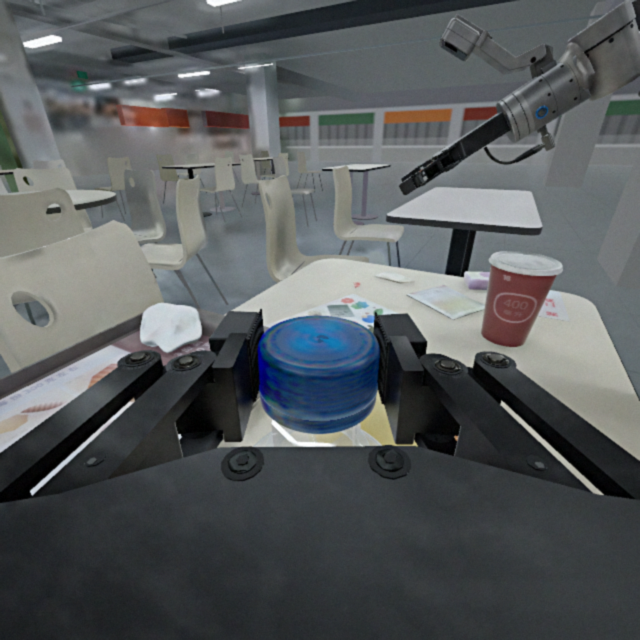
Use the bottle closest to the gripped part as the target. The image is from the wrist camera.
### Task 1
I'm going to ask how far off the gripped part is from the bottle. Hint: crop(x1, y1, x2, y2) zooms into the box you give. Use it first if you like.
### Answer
crop(200, 280, 390, 470)
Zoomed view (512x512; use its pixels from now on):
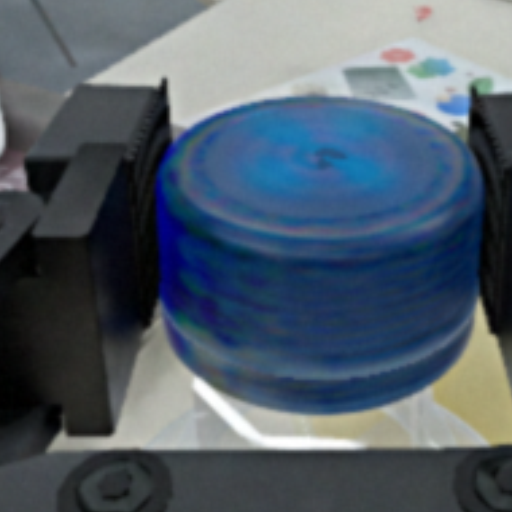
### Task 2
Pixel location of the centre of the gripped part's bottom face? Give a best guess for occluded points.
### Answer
[318, 305]
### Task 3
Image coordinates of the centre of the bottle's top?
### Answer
[315, 356]
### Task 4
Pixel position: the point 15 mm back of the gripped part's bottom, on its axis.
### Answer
[320, 176]
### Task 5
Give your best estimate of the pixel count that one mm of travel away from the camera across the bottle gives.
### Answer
6.8
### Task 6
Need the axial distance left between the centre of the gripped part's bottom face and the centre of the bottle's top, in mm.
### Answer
7.5 mm
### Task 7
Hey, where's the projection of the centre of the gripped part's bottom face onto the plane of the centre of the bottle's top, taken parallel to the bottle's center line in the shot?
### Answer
[318, 360]
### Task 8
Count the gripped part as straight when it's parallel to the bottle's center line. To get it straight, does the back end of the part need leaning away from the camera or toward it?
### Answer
Toward the camera
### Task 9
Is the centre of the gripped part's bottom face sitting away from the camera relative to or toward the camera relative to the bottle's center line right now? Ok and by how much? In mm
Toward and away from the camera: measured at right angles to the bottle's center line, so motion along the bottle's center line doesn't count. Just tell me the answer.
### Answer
toward, 0.5 mm
